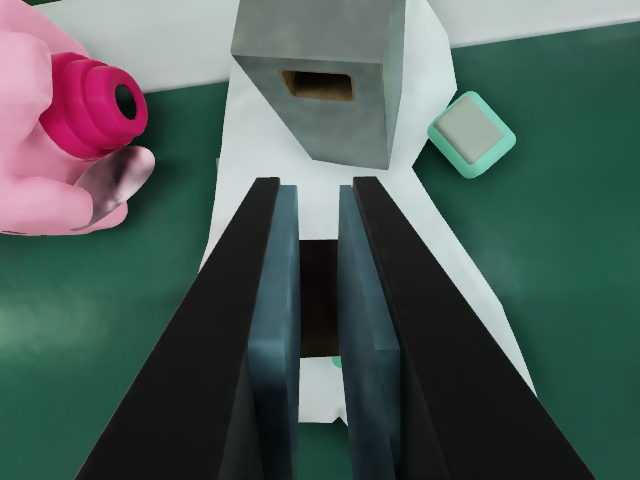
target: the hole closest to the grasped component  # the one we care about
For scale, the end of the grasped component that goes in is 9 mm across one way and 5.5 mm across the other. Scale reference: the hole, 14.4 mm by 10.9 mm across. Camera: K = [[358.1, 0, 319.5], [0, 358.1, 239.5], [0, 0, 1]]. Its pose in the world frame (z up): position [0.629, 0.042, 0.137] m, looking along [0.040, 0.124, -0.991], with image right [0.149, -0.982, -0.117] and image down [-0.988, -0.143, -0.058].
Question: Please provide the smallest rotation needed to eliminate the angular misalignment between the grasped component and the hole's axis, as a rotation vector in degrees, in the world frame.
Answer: [0, 3, -11]
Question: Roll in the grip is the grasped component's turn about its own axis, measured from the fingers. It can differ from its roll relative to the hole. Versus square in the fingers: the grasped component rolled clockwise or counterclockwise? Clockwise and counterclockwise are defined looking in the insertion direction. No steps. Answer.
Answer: clockwise
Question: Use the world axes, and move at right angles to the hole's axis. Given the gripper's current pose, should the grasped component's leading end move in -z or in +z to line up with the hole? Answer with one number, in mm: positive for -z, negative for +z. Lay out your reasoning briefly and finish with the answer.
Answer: Move right ≈ -5.2 mm, along [-0.02, -0.99, -0.17]
Move away from the camera ≈ -0.6 mm, along [0.00, 0.17, -0.99]
z: -5.2 × -0.17 + -0.6 × -0.99 = 1.5 mm
Answer: -1.5
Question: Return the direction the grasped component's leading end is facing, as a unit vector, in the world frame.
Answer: [0.99, 0.16, 0.05]
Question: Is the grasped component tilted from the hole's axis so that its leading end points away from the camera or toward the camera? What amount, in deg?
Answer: toward, 1 degree
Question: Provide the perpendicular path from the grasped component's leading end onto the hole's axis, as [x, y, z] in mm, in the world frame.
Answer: [0.1, 5.1, 1.5]
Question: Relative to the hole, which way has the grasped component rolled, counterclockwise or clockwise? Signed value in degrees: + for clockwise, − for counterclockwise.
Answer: 18
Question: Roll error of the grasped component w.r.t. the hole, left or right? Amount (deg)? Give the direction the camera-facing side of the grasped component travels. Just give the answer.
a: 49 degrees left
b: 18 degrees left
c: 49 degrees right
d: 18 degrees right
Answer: d
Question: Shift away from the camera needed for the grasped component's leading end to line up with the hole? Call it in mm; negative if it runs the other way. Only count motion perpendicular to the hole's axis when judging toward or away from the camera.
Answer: -0.6
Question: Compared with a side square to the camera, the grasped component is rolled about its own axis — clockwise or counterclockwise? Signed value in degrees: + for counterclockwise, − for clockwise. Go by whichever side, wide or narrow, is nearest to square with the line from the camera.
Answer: -6
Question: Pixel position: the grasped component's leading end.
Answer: (317, 239)
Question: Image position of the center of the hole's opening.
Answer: (318, 86)
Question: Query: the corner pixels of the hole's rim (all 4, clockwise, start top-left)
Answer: (276, 70), (350, 74), (356, 101), (292, 96)
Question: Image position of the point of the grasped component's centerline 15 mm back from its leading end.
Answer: (318, 313)
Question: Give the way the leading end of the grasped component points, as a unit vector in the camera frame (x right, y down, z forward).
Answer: [-0.02, -1.00, 0.01]
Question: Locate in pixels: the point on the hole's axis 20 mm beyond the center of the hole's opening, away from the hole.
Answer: (301, 182)
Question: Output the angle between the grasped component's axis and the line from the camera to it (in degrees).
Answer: 89 degrees
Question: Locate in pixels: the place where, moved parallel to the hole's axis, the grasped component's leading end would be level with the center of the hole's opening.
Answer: (343, 92)
